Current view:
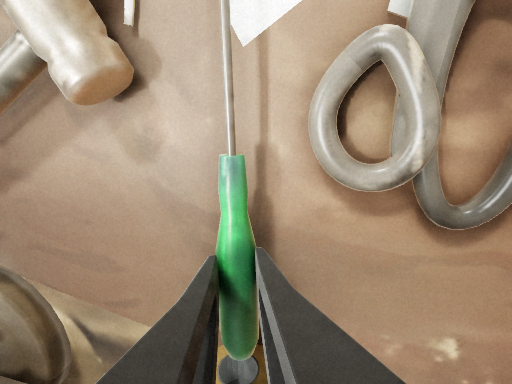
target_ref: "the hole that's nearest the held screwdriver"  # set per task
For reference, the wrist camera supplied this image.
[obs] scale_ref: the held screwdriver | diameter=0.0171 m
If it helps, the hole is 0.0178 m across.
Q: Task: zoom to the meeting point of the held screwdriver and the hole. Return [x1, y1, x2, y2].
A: [190, 214, 360, 384]
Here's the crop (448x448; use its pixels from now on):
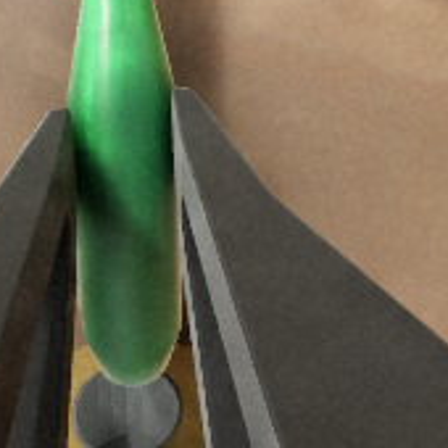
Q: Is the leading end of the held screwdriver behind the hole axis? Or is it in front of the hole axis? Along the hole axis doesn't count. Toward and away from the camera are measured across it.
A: Behind
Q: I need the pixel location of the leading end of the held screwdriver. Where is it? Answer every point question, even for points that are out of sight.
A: [134, 360]
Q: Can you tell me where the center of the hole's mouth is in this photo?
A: [127, 408]
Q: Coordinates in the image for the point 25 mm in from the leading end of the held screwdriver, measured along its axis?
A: [128, 239]
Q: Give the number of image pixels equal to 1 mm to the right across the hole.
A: 5.8
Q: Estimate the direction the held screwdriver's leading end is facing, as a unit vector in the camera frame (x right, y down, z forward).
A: [0.02, 0.96, 0.28]
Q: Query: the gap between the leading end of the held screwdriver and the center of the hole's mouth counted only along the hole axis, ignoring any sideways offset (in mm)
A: 8
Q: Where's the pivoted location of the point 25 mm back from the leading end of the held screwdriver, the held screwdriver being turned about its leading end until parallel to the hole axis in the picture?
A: [128, 239]
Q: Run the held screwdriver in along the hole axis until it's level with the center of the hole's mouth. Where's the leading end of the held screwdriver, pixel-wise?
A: [135, 395]
